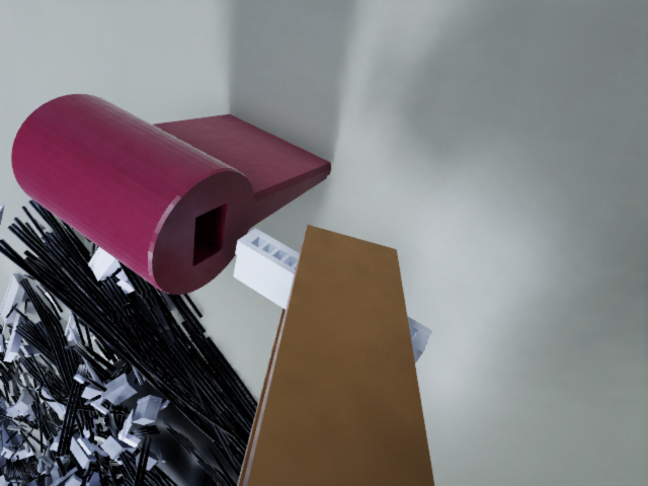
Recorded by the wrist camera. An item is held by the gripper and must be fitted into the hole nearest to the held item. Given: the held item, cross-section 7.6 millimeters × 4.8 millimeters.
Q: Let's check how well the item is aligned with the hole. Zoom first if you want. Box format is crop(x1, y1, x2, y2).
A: crop(170, 140, 330, 300)
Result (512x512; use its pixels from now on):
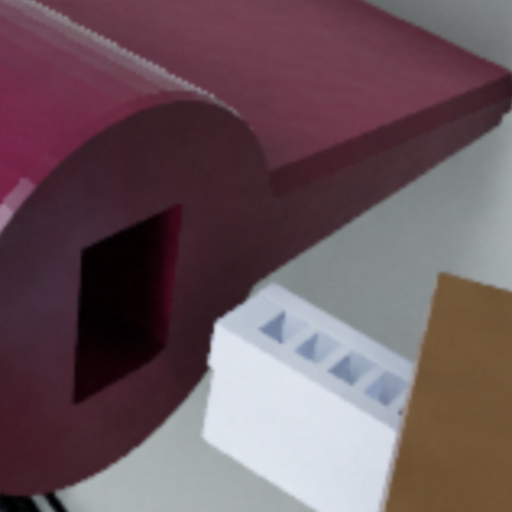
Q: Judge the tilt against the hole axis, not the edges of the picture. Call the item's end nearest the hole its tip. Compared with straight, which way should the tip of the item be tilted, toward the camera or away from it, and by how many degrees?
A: Away from the camera, 3°
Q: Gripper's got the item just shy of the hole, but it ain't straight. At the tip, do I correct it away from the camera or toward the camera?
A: Away
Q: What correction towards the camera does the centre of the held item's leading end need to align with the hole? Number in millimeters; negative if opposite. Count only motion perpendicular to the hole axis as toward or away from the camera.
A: 4.8
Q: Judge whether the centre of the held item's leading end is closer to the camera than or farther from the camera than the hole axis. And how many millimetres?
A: 4.8 mm farther
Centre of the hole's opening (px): [127, 304]
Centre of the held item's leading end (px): [233, 358]
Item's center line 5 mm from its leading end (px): [313, 406]
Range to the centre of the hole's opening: 6.1 cm
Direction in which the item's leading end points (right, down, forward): [-0.84, -0.47, 0.25]
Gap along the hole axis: 3.7 mm
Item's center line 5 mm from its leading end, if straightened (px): [311, 406]
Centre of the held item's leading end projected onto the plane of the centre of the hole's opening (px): [177, 323]
